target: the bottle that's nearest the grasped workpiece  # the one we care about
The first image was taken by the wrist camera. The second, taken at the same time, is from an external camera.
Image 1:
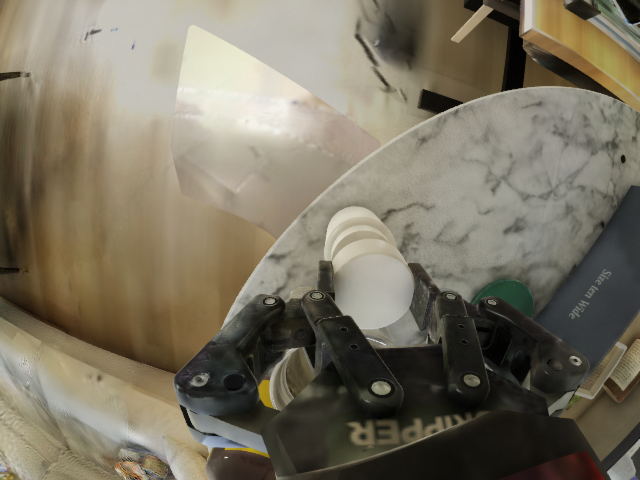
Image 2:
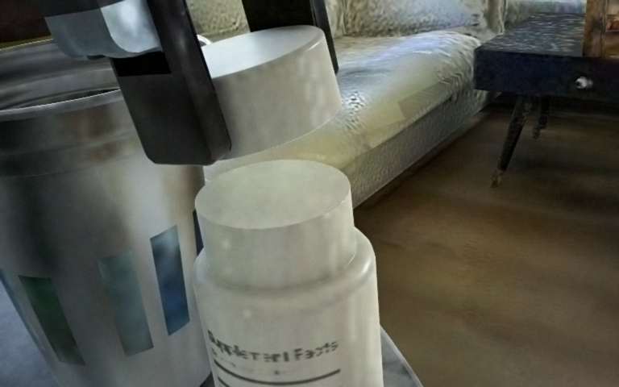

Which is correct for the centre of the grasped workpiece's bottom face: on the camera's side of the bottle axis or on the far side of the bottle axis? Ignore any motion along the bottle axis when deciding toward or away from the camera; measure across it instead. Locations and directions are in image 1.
far side

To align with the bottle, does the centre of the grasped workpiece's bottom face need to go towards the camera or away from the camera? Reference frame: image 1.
towards

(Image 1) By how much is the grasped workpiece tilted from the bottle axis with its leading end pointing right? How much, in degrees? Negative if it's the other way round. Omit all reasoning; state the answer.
-1

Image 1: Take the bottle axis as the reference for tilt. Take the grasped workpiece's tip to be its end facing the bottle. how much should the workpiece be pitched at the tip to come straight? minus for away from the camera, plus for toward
-9°

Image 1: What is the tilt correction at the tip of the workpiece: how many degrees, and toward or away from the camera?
9° away from the camera

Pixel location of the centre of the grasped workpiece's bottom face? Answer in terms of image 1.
[368, 277]

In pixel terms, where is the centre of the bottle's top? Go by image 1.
[364, 263]

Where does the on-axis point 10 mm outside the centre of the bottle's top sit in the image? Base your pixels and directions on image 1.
[365, 268]

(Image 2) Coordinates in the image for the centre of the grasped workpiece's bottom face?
[253, 123]

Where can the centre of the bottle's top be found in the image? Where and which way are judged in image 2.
[272, 190]

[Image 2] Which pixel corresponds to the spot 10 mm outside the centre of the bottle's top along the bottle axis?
[267, 155]

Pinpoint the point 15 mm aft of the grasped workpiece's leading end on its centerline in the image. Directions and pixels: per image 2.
[235, 67]

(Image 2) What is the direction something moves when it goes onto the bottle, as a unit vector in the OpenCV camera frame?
[0.09, 0.89, 0.44]

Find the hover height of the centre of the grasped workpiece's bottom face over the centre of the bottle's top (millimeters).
18.8 mm

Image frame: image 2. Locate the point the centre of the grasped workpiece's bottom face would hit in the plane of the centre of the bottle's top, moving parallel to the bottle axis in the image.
[262, 190]

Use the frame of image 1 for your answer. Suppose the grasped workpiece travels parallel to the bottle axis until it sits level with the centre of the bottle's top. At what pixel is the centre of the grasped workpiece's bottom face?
[365, 267]

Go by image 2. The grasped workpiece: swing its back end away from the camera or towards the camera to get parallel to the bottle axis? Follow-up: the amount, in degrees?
towards, 2°

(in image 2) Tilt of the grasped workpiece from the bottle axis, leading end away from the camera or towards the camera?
towards
